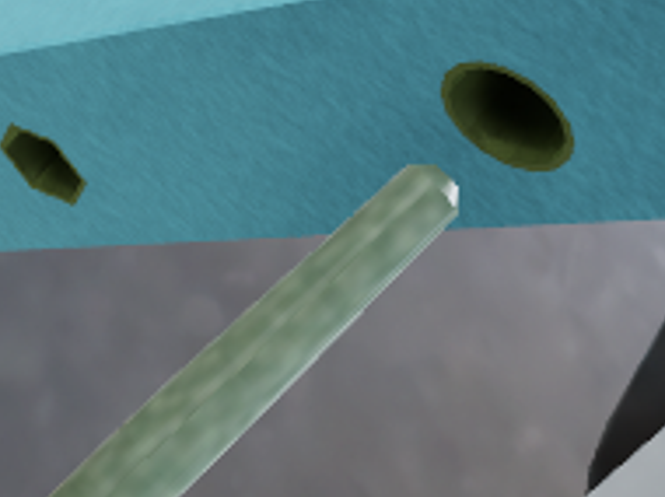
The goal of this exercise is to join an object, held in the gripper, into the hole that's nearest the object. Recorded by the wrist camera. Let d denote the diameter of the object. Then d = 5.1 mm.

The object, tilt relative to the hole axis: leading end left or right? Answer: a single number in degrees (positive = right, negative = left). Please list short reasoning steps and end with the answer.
Leading end at (445, 176)
20 mm back along its center line: (196, 416)
If it were straight, that would be at (255, 423)
The difference has a component of 53.4 px left
At about 18.16 px/mm, that's 53.4 / 18.16 = 2.9 mm
Its tail end leans asin(2.9 / 20) = 8° that way, so its leading end points right
Final answer: +8
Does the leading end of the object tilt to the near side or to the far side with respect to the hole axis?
Near side
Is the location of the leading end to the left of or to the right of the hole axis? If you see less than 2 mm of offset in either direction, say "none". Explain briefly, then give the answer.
Leading end at (445, 176), hole at (506, 117)
Gap along the axis ≈ 5.5 mm
Pushed straight in, it lands at (493, 114)
Its miss has a component of 11.8 px left
Scale that way ≈ 17.41 px/mm
Offset = 11.8 / 17.41 = 0.7 mm
Final answer: none
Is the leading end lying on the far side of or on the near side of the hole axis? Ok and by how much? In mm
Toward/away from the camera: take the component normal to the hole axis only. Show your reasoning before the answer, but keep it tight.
Leading end at (445, 176), hole at (506, 117)
Gap along the axis ≈ 5.5 mm
Pushed straight in, it lands at (493, 114)
Its miss has a component of 5.7 px to the far side
Scale that way ≈ 9.92 px/mm
Offset = 5.7 / 9.92 = 0.6 mm
Final answer: Far side, 0.6 mm
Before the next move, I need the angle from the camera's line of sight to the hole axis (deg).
55°
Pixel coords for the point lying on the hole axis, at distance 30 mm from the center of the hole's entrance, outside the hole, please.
(221, 488)
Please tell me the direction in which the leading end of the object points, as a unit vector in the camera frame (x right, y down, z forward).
[0.72, -0.70, -0.02]
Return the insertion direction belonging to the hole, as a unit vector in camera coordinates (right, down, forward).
[0.62, -0.66, 0.42]
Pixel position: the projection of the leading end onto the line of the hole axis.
(458, 179)
